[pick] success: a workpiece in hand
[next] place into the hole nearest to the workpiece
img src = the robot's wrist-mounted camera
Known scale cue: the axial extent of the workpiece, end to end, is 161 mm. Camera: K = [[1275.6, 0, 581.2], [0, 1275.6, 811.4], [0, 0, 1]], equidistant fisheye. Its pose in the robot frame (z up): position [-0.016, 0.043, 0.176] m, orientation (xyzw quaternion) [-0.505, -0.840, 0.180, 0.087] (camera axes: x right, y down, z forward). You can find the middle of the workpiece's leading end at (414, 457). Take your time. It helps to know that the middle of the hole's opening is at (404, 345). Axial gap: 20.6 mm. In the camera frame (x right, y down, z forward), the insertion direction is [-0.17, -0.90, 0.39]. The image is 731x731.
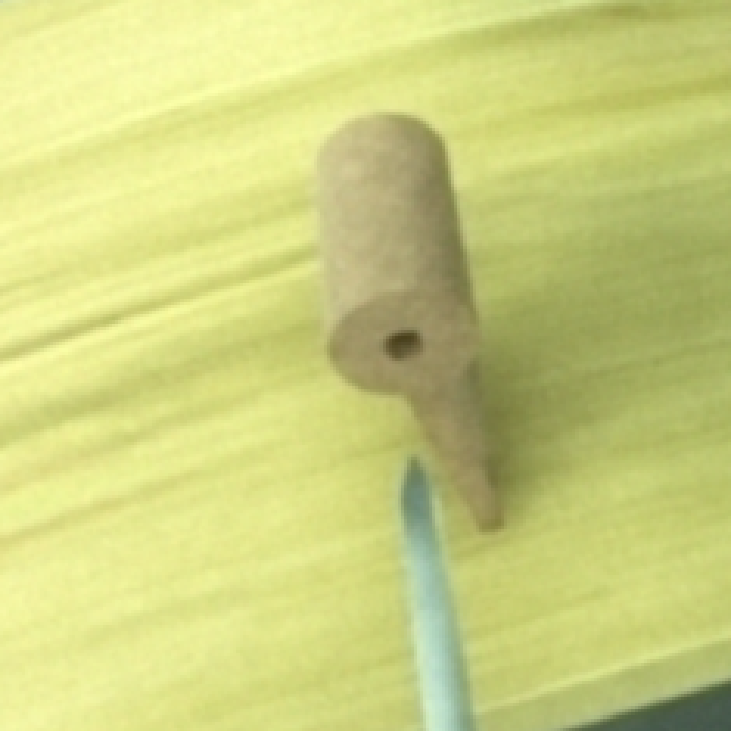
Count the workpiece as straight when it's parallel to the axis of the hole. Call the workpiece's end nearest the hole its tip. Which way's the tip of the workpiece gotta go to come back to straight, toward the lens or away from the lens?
Away
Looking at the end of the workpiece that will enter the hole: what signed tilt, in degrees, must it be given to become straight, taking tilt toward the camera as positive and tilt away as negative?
-7°
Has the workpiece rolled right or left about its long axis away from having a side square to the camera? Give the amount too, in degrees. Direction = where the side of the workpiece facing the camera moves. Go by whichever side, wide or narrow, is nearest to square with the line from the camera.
Can't tell exactly from this view: somewhere between 20 degrees left and 9 degrees right. I'd look again from closer, or from another side.
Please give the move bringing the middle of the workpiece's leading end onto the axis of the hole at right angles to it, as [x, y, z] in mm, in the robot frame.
[-0.4, 0.5, 0.1]
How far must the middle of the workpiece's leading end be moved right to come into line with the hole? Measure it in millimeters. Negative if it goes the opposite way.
0.6
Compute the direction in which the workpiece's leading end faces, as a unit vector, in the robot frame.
[-0.78, -0.61, 0.13]
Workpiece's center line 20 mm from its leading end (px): (432, 594)
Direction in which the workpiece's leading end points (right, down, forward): [-0.17, -0.95, 0.27]
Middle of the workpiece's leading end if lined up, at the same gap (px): (418, 456)
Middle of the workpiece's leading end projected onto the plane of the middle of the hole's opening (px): (400, 346)
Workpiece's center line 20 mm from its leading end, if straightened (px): (431, 583)
